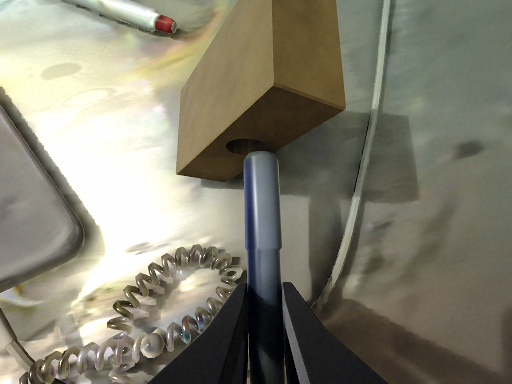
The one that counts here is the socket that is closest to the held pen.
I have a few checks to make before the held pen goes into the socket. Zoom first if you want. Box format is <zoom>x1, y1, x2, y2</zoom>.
<zoom>180, 90, 370, 280</zoom>
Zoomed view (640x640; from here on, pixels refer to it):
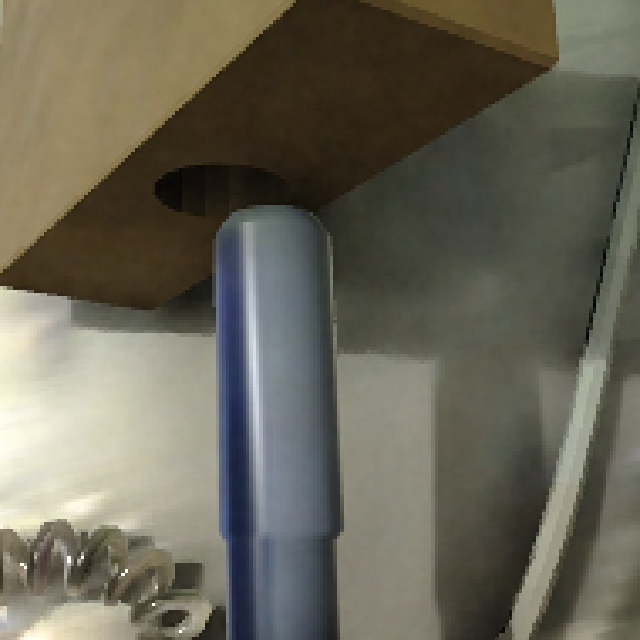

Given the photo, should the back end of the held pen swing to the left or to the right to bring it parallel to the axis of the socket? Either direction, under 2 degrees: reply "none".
none

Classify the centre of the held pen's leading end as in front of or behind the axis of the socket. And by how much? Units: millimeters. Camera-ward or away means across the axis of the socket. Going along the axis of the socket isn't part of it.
Behind, 1.5 mm

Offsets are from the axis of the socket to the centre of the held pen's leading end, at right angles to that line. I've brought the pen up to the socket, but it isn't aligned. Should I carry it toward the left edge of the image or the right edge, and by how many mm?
The left edge, 5.5 mm

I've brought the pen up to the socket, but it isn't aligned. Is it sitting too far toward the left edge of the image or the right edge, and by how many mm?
The right edge, 5.5 mm

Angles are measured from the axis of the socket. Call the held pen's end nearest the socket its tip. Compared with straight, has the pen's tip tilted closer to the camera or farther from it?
Closer to the camera.
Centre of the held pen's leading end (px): (272, 218)
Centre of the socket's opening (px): (222, 192)
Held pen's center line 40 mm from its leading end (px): (283, 586)
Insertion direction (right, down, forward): [-0.01, -0.96, 0.27]
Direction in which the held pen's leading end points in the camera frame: [-0.03, -0.98, 0.20]
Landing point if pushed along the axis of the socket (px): (271, 197)
